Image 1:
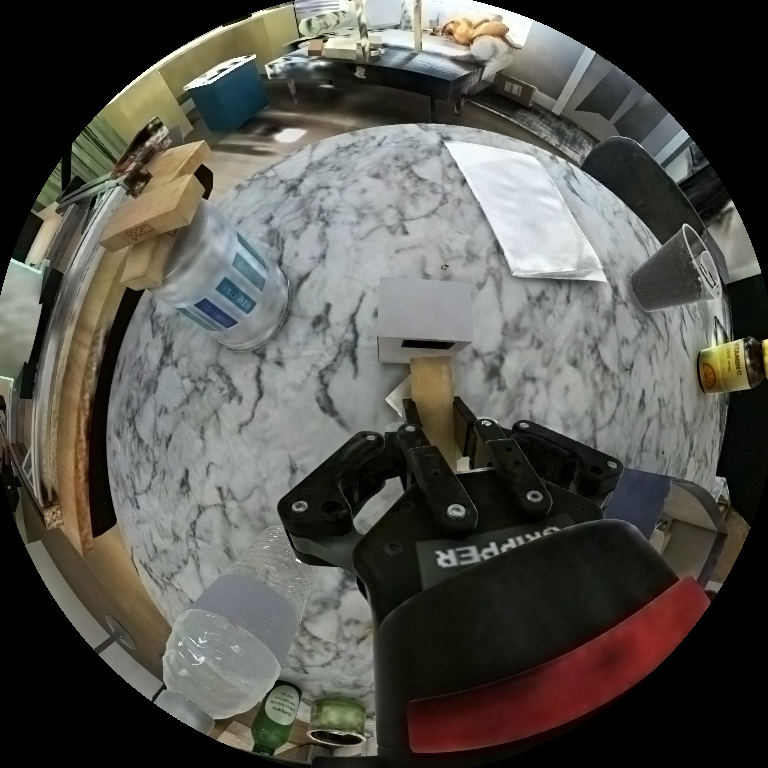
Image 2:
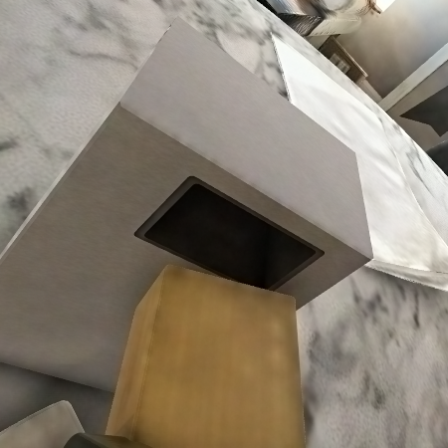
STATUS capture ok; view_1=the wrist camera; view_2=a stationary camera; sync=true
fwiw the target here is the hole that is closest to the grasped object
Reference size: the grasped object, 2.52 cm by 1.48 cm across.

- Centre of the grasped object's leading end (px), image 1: (430, 359)
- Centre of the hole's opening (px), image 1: (427, 344)
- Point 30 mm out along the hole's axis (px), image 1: (426, 394)
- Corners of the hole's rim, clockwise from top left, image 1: (405, 340), (453, 342), (446, 349), (403, 346)
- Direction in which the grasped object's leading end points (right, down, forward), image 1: [-0.04, -0.99, 0.11]
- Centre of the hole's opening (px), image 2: (233, 244)
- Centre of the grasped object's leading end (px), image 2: (218, 301)
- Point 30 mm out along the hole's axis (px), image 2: (205, 417)
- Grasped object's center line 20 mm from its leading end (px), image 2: (208, 419)
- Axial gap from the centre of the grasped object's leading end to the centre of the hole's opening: 7.3 mm
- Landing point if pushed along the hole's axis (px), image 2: (223, 269)
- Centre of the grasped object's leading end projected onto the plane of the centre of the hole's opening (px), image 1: (430, 347)
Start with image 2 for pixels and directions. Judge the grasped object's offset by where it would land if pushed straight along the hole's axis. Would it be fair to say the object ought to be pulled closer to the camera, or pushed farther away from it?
pulled
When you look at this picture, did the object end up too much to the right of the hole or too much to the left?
left
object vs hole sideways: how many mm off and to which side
1.0 mm, left
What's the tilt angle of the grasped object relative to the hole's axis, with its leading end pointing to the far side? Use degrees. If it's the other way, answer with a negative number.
-1
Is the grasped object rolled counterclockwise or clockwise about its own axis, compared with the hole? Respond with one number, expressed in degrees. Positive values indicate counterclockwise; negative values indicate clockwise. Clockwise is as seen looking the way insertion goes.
9
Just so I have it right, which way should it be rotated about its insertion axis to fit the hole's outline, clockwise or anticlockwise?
Clockwise
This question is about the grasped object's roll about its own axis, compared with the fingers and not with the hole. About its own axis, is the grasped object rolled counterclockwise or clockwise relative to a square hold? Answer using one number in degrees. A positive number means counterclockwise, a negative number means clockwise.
10
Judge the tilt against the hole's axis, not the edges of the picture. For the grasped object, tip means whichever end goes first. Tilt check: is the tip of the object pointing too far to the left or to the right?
left
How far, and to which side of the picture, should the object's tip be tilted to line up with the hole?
5° to the right
